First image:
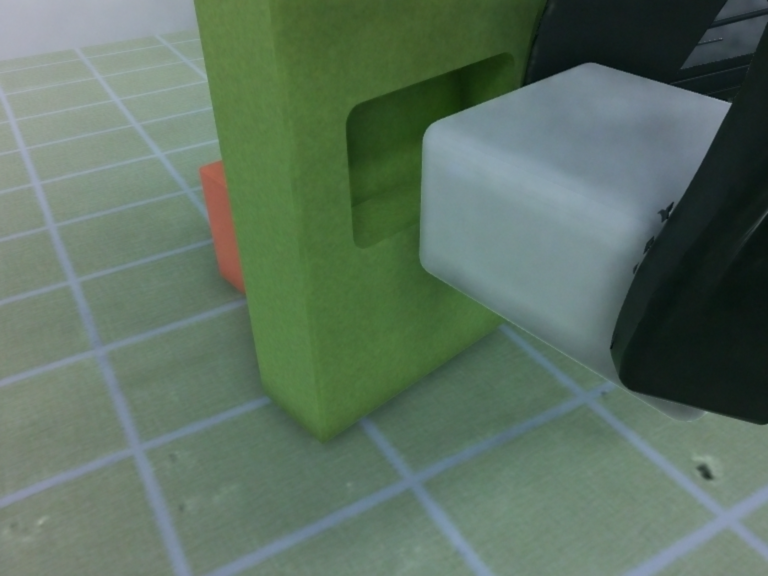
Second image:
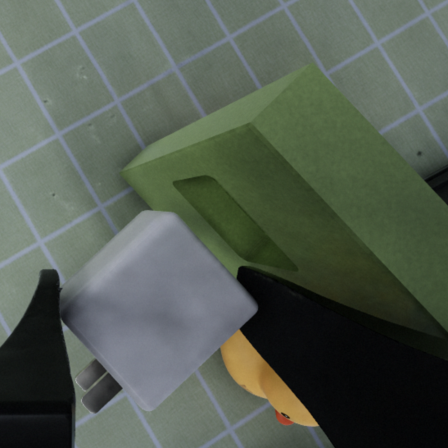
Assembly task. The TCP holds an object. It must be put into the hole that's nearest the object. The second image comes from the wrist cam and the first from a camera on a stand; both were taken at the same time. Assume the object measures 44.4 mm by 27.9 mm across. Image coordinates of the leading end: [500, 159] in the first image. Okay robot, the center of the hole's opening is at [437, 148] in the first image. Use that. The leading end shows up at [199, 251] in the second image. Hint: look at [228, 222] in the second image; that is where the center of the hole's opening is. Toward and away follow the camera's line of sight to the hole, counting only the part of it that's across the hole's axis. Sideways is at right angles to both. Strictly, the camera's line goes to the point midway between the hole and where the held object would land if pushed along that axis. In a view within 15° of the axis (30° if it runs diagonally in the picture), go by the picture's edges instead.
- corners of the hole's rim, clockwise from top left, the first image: [344, 108], [515, 48], [506, 178], [354, 254]
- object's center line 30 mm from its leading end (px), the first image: [649, 223]
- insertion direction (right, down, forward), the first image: [-0.67, -0.40, 0.62]
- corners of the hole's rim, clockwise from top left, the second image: [169, 181], [210, 173], [303, 273], [242, 260]
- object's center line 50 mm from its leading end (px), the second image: [99, 344]
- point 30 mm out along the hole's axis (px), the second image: [173, 276]
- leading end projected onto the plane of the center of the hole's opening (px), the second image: [231, 219]
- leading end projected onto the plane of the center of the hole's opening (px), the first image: [431, 133]
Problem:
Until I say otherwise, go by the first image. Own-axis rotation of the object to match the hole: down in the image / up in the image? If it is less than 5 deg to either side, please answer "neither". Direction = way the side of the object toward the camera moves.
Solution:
neither
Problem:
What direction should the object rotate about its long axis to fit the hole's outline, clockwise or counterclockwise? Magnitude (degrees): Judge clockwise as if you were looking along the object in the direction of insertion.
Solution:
0 deg
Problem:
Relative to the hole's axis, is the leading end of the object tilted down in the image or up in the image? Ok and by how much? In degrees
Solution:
up, 2 deg
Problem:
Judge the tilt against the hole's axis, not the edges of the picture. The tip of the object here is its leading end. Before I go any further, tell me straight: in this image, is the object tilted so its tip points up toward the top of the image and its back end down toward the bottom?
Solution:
Yes
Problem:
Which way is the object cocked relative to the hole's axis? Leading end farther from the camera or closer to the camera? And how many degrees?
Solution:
closer, 1 deg
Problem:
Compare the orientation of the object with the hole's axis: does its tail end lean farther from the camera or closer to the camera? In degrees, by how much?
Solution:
farther, 1 deg
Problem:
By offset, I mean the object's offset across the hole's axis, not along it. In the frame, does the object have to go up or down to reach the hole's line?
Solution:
It has to go down in the frame.
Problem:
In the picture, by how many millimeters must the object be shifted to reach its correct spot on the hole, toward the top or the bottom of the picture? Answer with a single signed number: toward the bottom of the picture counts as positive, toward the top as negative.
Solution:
+2 mm
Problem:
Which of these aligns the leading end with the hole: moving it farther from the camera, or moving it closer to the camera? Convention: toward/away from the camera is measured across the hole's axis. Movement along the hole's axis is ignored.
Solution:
farther
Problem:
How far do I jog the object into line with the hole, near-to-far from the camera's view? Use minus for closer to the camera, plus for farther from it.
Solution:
+3 mm
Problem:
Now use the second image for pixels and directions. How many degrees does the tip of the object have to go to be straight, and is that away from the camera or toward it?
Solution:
2°, away from the camera
